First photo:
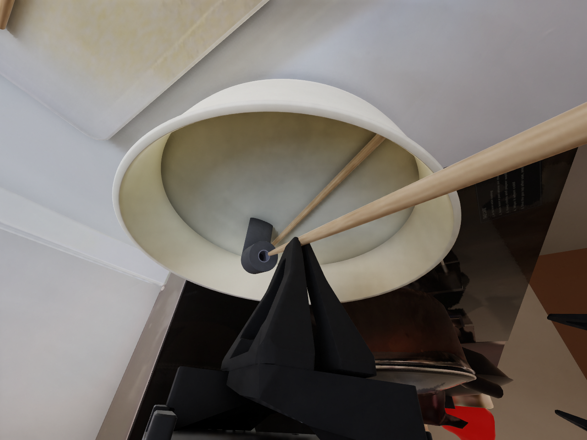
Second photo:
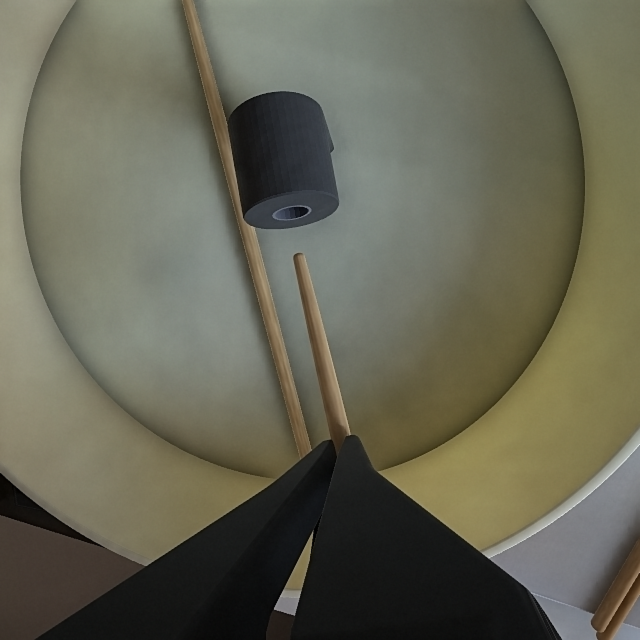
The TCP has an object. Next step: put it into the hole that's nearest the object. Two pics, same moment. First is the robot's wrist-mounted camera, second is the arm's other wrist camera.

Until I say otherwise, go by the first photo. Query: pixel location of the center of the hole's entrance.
(264, 255)

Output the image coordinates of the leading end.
(269, 254)

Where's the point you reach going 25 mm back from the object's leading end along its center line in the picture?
(278, 250)

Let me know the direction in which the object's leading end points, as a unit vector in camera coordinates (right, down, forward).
[-0.40, 0.26, 0.88]

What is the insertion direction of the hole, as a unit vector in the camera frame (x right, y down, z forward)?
[-0.46, 0.28, 0.84]

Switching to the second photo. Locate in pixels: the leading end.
(297, 253)

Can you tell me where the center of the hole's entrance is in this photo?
(292, 213)

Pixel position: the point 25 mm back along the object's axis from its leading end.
(316, 332)

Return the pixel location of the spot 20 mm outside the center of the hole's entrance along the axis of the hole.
(303, 277)

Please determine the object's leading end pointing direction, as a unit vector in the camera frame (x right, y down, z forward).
[-0.23, -0.97, 0.09]

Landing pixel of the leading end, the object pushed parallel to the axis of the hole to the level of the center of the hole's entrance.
(290, 213)

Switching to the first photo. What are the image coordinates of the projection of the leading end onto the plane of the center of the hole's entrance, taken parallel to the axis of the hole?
(264, 256)

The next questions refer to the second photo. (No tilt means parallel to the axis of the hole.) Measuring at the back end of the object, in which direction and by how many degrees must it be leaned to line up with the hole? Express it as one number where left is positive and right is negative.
+3°

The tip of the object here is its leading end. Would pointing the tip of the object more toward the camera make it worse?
No

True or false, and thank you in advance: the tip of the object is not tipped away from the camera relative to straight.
False

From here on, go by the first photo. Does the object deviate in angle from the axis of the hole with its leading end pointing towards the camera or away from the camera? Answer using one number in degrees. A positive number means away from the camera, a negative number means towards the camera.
4

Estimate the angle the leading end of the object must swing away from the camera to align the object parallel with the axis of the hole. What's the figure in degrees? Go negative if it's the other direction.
-4
